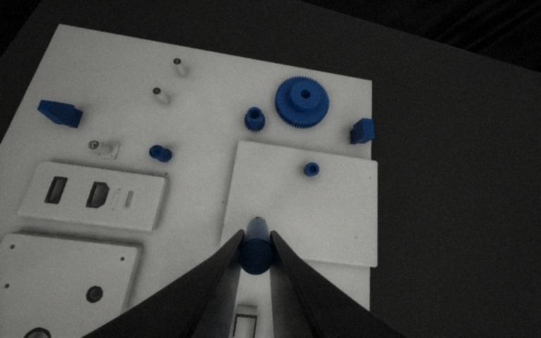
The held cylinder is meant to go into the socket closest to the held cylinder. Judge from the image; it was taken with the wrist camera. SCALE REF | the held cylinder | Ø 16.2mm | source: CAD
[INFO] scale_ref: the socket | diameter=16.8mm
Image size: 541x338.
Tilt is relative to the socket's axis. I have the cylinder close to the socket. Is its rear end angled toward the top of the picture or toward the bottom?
Bottom

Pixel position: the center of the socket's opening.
x=257, y=226

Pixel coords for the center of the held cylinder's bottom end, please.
x=257, y=229

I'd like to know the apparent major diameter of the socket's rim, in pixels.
19

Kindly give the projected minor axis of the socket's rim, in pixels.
18

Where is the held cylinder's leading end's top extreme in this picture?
x=257, y=218

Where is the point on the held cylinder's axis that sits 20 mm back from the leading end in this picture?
x=257, y=237

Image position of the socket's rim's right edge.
x=266, y=225

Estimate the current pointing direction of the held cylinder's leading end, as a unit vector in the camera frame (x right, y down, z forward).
[-0.07, 0.12, 0.99]

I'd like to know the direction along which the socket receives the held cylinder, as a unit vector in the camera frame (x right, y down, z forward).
[-0.08, 0.19, 0.98]

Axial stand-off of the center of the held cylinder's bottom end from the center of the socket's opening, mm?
Unclear from nearly end-on: about 23 to 40 mm. A look from the side would help.

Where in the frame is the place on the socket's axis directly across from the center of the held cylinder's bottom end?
x=257, y=232

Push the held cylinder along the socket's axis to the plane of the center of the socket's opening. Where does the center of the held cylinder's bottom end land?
x=257, y=223
